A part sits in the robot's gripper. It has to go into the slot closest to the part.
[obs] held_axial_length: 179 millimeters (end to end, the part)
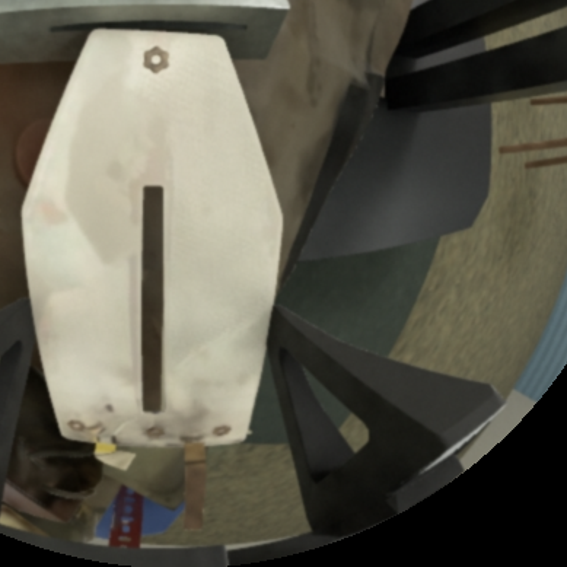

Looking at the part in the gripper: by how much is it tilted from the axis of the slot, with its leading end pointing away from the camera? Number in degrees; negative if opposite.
-22

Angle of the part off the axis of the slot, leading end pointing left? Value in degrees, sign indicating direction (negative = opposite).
-2

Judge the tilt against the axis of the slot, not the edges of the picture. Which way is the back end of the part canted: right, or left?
It's canted left.
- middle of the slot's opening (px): x=146, y=24
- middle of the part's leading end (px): x=154, y=29
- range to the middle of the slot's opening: 9.7 cm
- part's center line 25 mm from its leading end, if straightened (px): x=154, y=104
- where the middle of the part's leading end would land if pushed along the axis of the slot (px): x=154, y=25
